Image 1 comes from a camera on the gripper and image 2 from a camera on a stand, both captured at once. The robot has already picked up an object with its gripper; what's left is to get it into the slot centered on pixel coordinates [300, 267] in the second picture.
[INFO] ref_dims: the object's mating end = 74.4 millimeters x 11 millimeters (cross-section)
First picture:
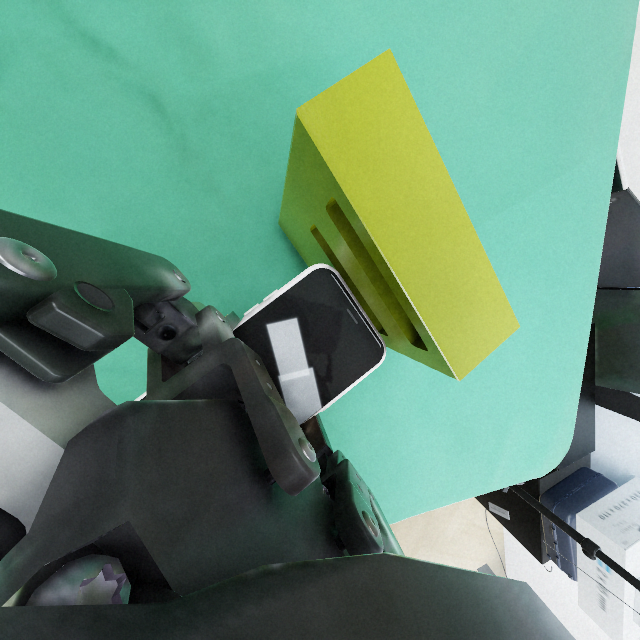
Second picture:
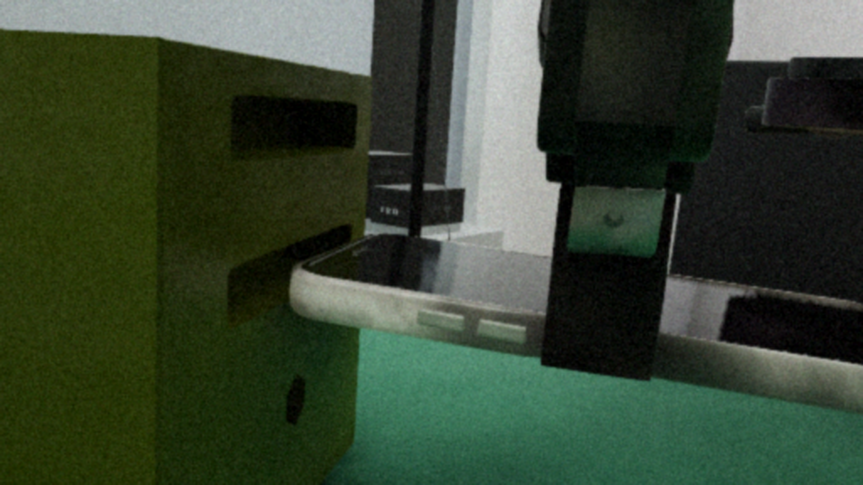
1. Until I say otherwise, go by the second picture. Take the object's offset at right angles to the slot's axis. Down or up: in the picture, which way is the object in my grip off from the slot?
up
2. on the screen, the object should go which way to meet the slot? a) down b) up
a
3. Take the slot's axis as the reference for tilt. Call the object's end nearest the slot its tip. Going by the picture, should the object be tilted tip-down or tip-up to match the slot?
tip-down
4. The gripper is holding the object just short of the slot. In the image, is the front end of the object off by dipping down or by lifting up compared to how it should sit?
up
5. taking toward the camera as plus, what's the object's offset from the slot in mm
-15 mm
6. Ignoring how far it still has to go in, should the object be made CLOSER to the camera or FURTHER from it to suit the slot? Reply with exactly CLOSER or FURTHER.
CLOSER
